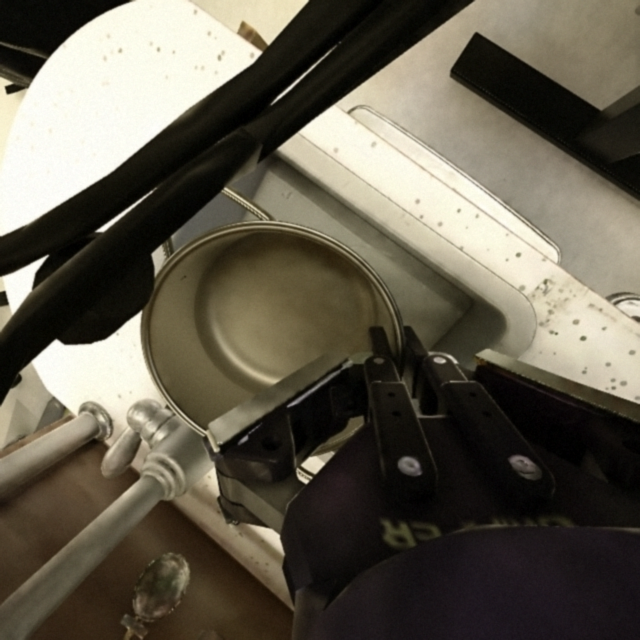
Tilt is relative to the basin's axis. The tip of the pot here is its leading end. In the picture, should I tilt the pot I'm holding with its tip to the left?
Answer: No
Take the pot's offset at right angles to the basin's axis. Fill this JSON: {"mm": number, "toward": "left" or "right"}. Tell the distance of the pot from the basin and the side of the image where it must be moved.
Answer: {"mm": 1.2, "toward": "right"}
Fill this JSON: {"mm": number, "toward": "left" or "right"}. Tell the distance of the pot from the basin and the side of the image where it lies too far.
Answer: {"mm": 1.2, "toward": "left"}
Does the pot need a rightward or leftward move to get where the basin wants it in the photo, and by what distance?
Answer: Rightward, 1.2 mm
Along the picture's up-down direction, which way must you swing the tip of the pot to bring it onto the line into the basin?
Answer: Downward
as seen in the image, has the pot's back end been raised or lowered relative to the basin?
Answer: it's been lowered.
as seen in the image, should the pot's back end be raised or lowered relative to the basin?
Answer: it should be raised.
